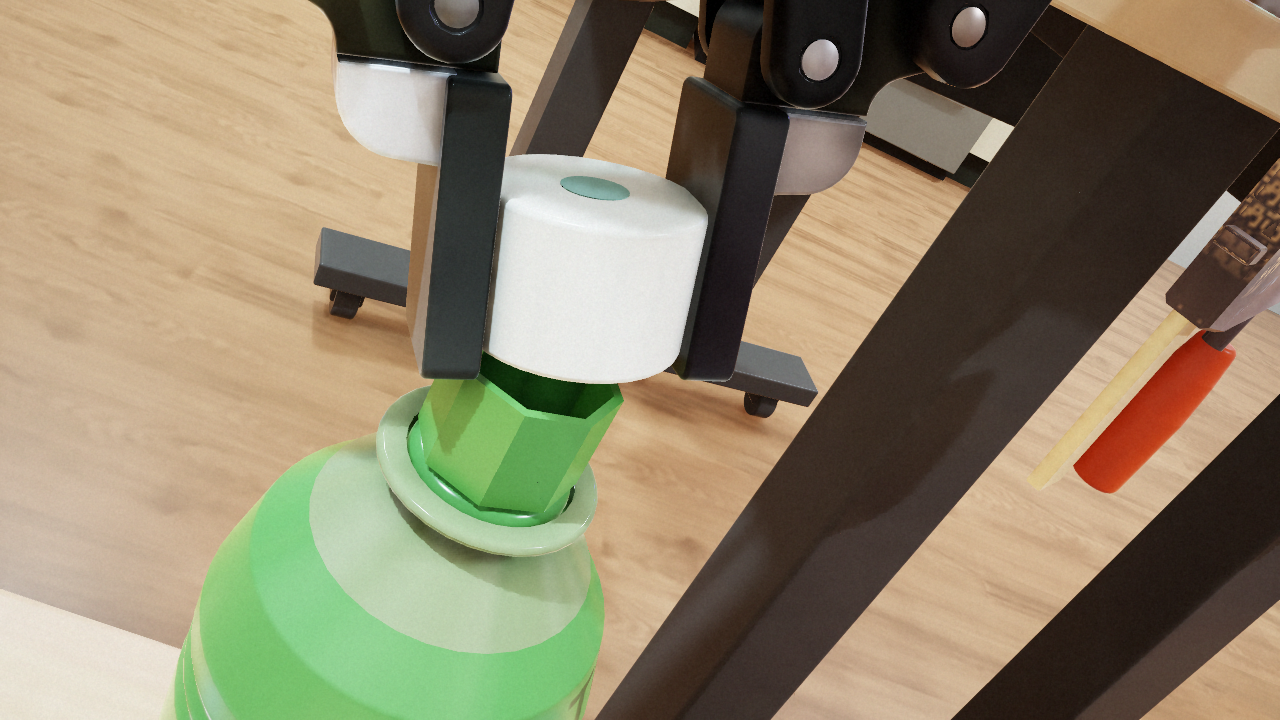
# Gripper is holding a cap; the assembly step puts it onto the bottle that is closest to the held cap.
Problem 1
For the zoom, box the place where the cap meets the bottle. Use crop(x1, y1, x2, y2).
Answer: crop(400, 40, 790, 430)
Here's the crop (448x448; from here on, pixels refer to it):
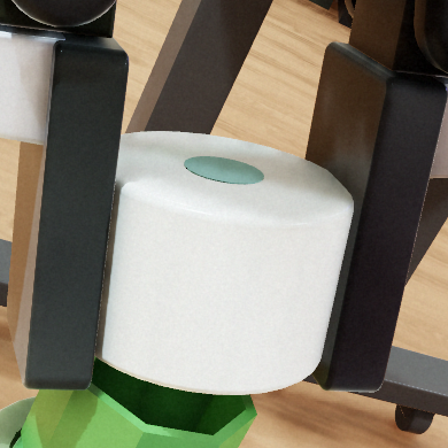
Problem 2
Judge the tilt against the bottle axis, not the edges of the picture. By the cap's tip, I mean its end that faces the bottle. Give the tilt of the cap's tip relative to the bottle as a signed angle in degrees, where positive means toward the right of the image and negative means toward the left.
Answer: +16.1°
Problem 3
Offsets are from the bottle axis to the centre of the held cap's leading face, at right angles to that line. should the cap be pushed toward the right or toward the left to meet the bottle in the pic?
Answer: toward the left
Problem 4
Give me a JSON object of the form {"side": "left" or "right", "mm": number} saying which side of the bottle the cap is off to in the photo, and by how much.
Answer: {"side": "right", "mm": 2}
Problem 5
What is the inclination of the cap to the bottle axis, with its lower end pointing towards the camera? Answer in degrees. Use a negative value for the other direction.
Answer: +5.8
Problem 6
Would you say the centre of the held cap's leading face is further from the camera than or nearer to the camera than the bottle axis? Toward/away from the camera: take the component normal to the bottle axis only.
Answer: Further
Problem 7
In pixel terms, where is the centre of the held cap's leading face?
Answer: (196, 336)
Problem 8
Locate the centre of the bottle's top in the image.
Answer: (162, 372)
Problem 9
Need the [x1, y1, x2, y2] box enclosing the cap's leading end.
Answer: [68, 285, 319, 398]
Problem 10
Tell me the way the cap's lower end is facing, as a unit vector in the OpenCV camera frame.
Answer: [-0.18, 0.89, 0.43]
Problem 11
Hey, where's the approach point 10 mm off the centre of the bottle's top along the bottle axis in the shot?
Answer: (196, 307)
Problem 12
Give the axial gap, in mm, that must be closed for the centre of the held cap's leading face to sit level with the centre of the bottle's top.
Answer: 5 mm
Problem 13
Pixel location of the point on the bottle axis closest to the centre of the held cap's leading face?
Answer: (179, 339)
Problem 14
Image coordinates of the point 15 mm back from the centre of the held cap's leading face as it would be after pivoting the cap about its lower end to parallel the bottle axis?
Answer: (248, 235)
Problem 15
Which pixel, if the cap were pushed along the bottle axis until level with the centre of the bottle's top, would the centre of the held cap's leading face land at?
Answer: (179, 368)
